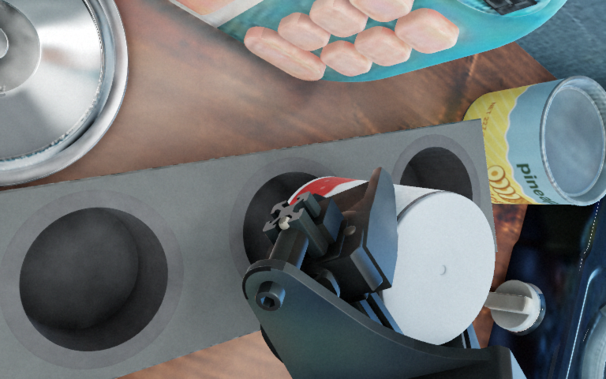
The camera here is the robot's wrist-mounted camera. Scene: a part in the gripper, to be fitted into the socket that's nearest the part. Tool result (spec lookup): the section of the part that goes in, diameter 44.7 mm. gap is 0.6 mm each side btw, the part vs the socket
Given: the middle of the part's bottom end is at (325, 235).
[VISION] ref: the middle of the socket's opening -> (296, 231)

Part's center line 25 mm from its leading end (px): (367, 247)
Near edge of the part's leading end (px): (274, 230)
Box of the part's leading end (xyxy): [273, 176, 372, 293]
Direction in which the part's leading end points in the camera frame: [-0.53, -0.10, 0.85]
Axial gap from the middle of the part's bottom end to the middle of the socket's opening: 0.0135 m
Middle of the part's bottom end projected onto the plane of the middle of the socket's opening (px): (306, 233)
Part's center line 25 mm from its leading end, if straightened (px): (366, 239)

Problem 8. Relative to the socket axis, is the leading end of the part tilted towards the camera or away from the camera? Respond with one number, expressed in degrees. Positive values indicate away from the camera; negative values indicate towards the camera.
-1

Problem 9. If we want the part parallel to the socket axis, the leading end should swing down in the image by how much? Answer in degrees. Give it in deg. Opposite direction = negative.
6

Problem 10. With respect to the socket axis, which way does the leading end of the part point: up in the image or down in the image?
Up

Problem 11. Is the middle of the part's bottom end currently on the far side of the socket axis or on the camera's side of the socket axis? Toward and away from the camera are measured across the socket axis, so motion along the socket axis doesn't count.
Far side

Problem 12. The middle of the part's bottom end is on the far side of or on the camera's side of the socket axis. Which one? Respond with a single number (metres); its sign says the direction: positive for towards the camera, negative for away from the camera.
-0.0045
